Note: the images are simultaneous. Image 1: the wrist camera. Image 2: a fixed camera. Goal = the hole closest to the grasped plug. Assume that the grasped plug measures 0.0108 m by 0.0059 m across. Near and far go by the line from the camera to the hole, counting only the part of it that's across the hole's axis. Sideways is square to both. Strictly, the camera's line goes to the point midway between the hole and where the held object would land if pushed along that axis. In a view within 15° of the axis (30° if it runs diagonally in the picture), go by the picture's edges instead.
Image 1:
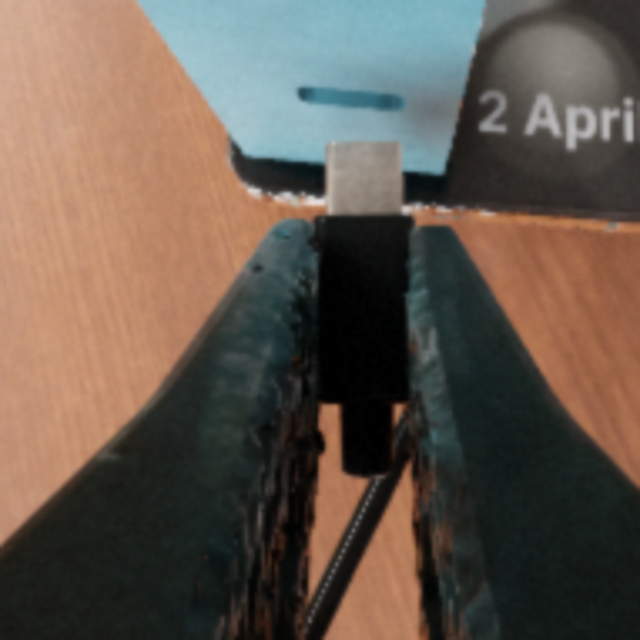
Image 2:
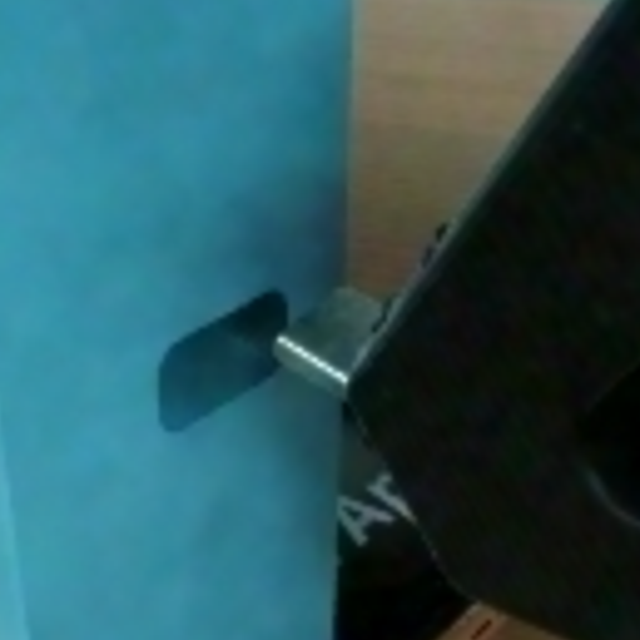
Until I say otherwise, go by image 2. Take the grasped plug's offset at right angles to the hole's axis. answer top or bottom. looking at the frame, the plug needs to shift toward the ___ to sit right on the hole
bottom

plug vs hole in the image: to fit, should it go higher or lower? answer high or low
low

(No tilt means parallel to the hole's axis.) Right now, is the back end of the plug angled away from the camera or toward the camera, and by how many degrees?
Away from the camera, 9.4 degrees

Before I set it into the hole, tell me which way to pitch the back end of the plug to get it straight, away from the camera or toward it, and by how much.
Toward the camera by 9.4°

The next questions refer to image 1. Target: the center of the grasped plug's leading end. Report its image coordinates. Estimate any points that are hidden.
(363, 142)

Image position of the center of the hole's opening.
(350, 99)

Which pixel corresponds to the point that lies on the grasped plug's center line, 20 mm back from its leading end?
(365, 344)

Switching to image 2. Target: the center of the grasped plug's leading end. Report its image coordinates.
(310, 320)

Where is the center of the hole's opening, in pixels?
(225, 360)

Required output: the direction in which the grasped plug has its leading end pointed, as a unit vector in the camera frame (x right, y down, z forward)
[-0.73, -0.38, 0.56]

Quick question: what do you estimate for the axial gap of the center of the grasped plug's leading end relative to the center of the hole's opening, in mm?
5.9

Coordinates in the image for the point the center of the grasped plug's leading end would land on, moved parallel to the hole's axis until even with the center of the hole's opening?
(247, 285)

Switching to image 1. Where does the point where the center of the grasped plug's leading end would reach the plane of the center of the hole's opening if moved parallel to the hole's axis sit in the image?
(368, 88)

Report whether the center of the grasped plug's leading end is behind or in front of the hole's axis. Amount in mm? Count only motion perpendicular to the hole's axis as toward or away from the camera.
5.4 mm in front

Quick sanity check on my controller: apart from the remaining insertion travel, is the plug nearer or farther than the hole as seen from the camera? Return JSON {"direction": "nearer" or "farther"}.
{"direction": "nearer"}

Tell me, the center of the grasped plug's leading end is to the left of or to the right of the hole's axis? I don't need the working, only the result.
right

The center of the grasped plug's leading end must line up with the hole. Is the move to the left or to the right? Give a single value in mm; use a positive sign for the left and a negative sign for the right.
1.9
